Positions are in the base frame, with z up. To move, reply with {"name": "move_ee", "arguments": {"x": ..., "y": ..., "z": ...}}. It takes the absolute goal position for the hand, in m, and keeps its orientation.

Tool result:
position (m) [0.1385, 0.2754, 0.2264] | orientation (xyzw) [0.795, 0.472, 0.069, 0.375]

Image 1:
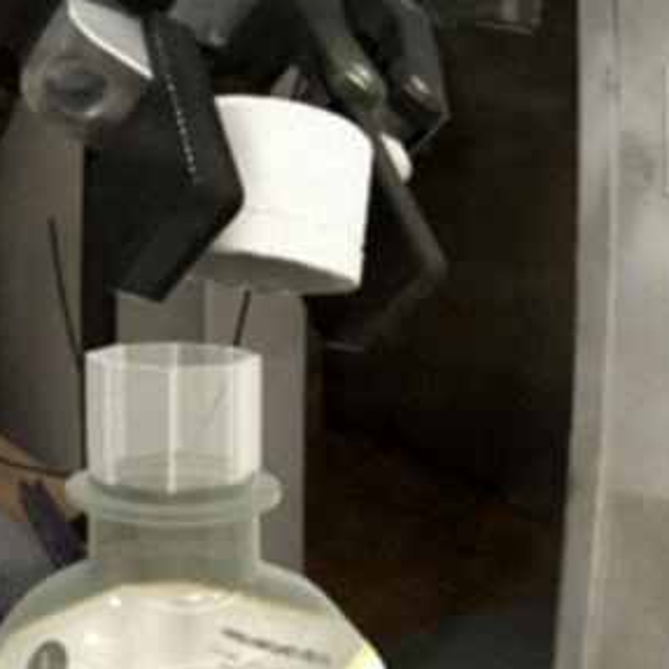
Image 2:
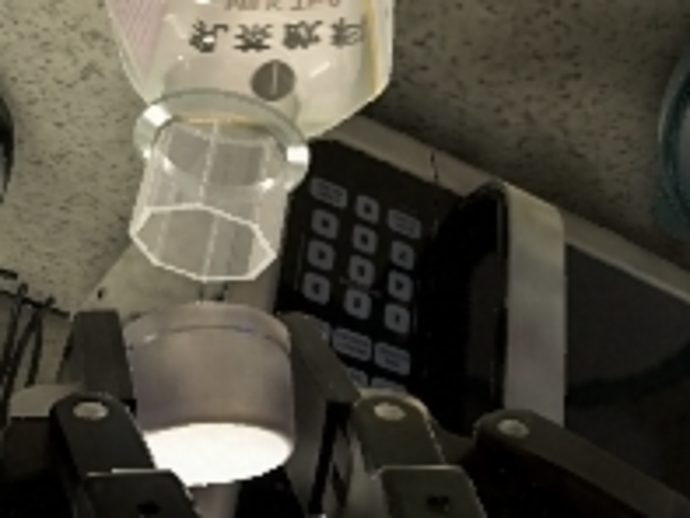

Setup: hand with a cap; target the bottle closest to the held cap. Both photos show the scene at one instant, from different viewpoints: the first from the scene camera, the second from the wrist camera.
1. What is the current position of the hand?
[0.1385, 0.2754, 0.2264]
